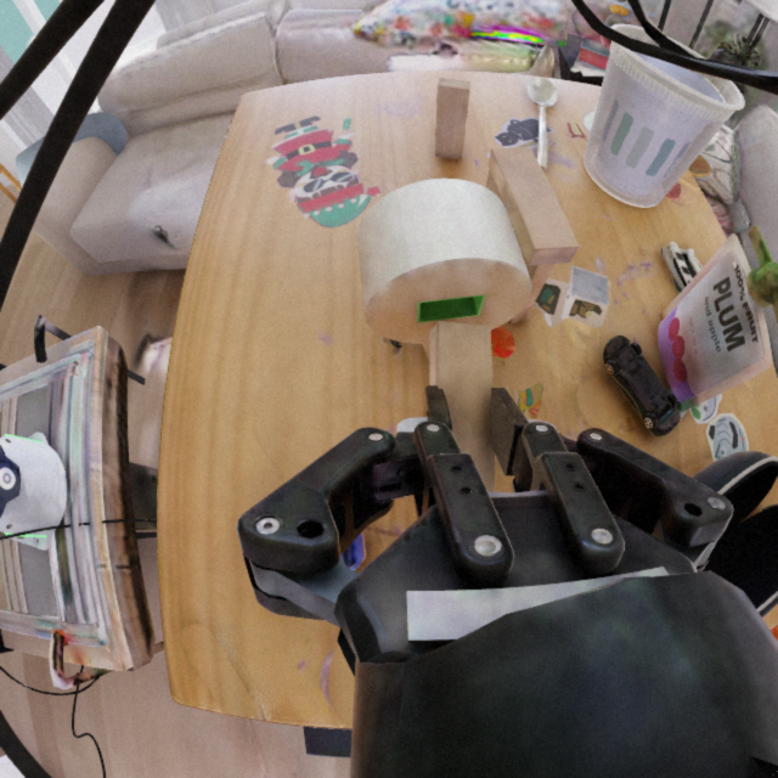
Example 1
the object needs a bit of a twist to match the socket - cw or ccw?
ccw

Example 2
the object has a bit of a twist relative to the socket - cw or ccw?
cw

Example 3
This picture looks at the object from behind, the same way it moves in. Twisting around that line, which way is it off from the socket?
Clockwise.

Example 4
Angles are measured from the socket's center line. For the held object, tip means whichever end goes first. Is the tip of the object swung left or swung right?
It's swung right.

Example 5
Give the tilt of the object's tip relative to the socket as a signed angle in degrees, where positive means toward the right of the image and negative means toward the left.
+9°

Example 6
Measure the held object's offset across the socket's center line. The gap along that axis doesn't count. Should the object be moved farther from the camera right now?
Yes

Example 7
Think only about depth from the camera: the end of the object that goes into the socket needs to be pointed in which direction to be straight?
Away from the camera

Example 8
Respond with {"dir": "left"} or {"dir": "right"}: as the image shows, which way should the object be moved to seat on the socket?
{"dir": "left"}

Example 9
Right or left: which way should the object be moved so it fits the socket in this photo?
left

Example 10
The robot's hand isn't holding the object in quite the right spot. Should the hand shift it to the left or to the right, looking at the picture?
It should shift it to the left.

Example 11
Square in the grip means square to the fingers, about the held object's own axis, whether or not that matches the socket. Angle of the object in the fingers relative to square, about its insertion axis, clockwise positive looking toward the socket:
+10°

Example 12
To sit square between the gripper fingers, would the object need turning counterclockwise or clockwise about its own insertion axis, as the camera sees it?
Counterclockwise
